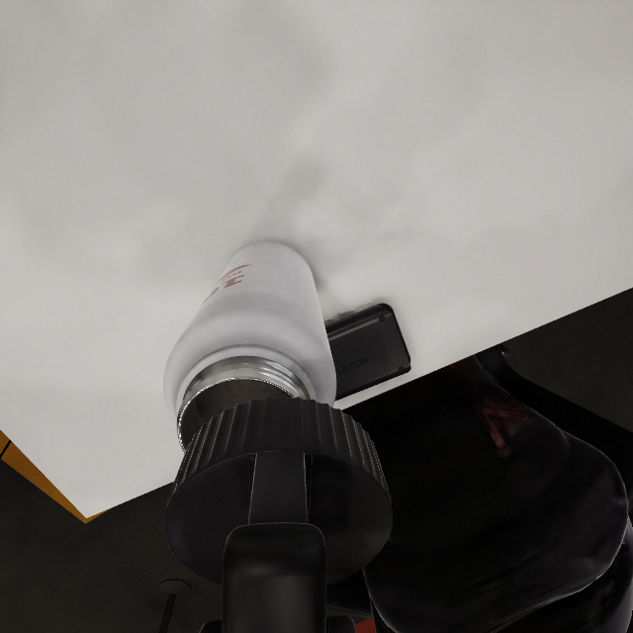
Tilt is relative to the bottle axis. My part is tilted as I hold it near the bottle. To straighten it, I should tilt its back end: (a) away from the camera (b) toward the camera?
b
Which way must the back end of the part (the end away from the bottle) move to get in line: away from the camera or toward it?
Toward it
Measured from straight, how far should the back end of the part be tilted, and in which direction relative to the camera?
6.5°, toward the camera
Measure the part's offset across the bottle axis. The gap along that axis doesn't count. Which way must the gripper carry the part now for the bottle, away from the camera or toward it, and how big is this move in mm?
Away from the camera, 10 mm.
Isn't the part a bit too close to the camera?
Yes
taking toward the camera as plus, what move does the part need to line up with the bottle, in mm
-10 mm
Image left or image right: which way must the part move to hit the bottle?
Image left
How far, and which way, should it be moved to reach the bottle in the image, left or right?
16 mm left
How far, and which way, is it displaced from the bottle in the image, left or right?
16 mm right
